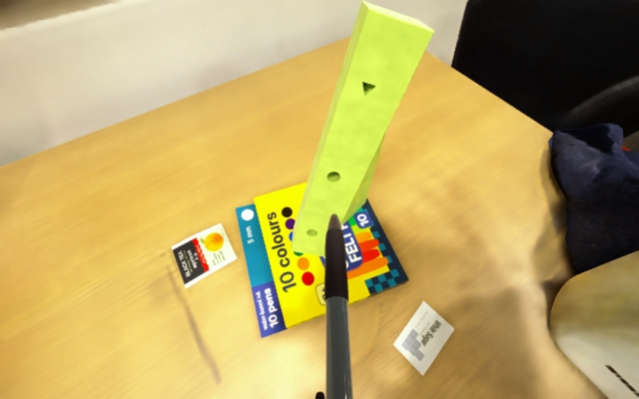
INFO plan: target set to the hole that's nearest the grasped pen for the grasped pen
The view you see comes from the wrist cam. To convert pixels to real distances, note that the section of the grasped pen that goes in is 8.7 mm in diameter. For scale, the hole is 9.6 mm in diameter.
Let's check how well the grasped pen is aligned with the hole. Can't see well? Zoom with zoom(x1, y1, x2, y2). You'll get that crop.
zoom(270, 150, 400, 280)
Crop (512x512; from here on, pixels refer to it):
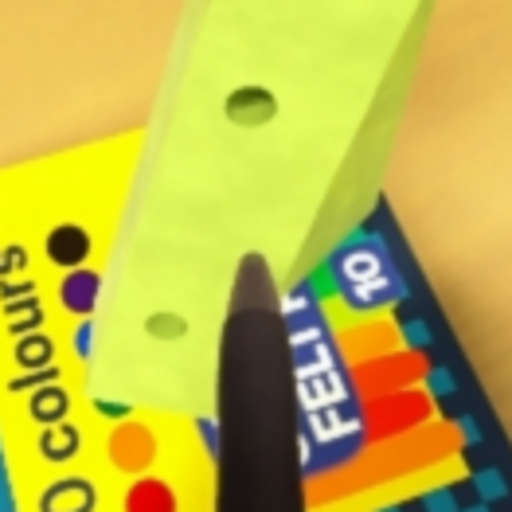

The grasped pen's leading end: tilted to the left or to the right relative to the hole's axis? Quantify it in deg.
0 degrees

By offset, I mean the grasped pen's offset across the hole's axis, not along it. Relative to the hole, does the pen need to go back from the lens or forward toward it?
Back from the lens, 2.9 mm.

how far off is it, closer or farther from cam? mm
closer, 2.9 mm

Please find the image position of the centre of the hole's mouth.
x=250, y=107

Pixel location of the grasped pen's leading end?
x=253, y=259

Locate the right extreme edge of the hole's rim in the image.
x=276, y=106

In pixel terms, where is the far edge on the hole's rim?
x=251, y=127

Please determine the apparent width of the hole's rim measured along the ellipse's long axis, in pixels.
52 px

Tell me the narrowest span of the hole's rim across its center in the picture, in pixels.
41 px

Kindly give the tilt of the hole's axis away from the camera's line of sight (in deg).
38 degrees

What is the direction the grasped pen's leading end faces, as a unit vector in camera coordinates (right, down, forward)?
[0.02, -0.68, 0.74]

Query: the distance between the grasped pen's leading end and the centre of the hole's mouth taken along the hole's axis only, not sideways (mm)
41.7 mm

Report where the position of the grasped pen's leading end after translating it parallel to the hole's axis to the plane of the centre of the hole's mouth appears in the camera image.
x=248, y=94

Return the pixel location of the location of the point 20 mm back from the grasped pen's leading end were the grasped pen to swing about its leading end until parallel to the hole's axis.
x=256, y=364
